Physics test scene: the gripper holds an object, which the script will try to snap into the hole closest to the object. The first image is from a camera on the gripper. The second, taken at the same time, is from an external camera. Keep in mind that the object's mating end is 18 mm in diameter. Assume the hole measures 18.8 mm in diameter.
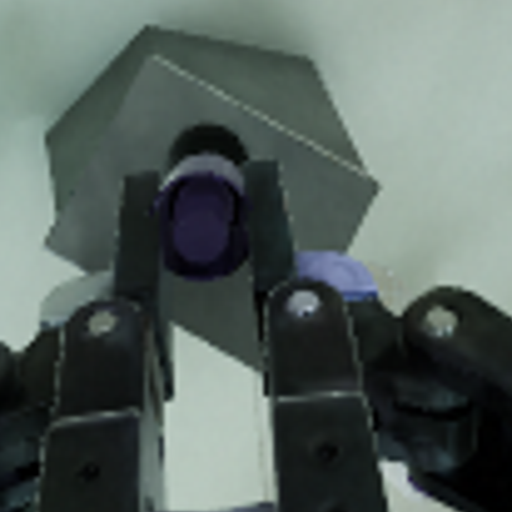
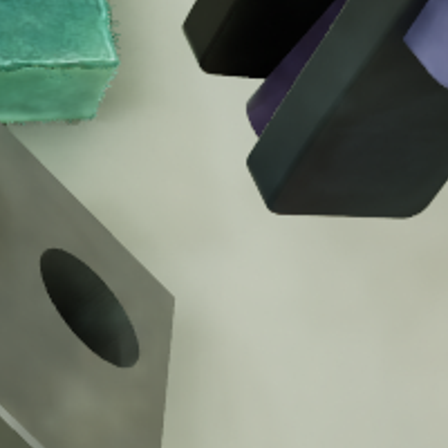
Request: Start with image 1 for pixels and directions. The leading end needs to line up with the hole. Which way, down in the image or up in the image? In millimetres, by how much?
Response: Up, 2 mm
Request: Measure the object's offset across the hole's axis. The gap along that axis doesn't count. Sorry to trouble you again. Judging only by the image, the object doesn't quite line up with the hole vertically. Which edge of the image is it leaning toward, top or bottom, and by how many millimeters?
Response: Bottom, 2 mm
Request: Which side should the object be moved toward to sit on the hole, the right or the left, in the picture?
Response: left
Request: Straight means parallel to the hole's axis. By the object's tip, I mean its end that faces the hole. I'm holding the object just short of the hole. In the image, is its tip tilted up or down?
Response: Up
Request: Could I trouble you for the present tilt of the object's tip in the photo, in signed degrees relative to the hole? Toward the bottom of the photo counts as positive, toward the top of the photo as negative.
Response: -7°
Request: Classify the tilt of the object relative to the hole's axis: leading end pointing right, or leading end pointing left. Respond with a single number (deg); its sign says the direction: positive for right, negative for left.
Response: 0
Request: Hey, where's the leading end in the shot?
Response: (206, 193)
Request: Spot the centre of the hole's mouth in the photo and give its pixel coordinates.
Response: (207, 165)
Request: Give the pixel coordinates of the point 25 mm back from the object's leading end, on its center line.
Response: (201, 231)
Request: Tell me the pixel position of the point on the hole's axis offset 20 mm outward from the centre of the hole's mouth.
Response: (204, 174)
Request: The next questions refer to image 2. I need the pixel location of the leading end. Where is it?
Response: (292, 146)
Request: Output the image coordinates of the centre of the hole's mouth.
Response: (90, 307)
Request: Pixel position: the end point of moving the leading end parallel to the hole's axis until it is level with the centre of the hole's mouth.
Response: (82, 307)
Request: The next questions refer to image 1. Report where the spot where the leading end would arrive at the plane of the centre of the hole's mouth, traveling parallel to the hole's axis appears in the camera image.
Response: (211, 174)
